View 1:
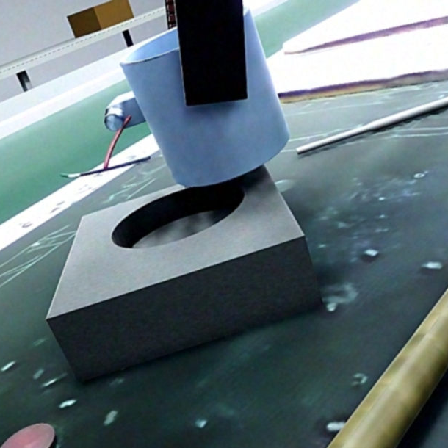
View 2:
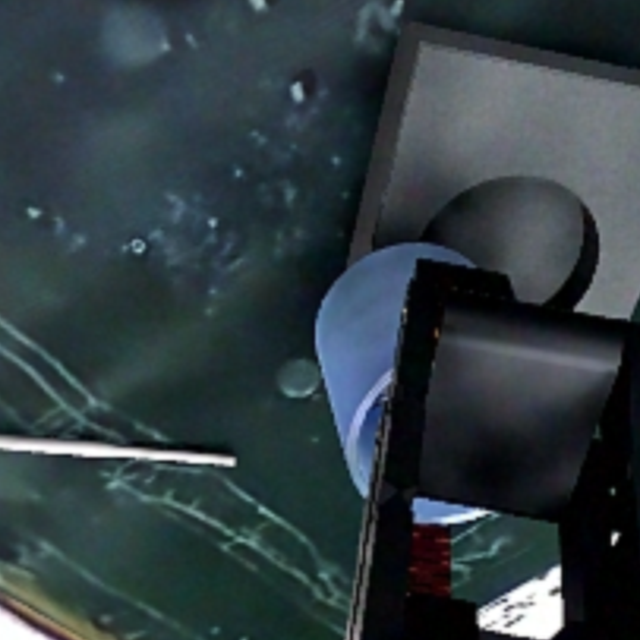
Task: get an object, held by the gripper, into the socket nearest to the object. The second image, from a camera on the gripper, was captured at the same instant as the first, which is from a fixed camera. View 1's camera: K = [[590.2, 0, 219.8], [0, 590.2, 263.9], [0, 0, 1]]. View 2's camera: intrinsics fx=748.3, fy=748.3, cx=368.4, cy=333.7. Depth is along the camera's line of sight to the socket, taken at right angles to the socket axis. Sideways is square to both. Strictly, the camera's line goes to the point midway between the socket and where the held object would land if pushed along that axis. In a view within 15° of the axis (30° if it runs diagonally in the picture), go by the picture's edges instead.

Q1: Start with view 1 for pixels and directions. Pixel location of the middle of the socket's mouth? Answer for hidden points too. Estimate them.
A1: x=177, y=213
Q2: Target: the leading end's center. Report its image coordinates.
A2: x=230, y=154
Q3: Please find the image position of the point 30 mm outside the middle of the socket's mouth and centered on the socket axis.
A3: x=153, y=148
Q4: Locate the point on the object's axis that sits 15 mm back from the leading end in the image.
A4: x=218, y=124
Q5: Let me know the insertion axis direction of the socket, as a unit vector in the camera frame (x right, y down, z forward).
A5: [0.30, 0.85, 0.43]
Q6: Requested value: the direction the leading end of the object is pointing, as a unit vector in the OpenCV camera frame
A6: [0.36, 0.80, 0.49]
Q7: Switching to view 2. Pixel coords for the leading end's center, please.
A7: x=405, y=327
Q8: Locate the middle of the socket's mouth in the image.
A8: x=505, y=267
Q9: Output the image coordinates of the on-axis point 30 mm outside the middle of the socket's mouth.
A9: x=535, y=317
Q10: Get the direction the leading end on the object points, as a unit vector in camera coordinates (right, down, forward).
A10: [-0.21, -0.49, 0.85]
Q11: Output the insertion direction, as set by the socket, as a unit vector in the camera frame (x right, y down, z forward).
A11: [-0.12, -0.55, 0.83]
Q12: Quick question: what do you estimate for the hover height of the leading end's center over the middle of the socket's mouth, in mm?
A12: 12 mm
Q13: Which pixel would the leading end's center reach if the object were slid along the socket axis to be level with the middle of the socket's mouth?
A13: x=399, y=307
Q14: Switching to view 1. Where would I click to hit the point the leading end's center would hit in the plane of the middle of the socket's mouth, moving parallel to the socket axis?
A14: x=238, y=178
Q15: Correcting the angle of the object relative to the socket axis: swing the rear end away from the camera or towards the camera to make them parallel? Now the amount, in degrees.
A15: away, 4.1°
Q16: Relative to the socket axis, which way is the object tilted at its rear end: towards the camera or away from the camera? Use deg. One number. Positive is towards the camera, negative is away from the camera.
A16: +4.1
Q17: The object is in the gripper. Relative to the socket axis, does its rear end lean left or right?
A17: left
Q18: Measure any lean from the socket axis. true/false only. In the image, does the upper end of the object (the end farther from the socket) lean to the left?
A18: true
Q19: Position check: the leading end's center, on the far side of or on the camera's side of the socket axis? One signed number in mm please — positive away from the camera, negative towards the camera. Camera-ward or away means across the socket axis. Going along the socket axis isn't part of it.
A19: +18
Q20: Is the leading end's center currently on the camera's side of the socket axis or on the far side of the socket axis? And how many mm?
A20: far side, 18 mm
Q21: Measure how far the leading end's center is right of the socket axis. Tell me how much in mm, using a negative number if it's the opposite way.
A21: +31
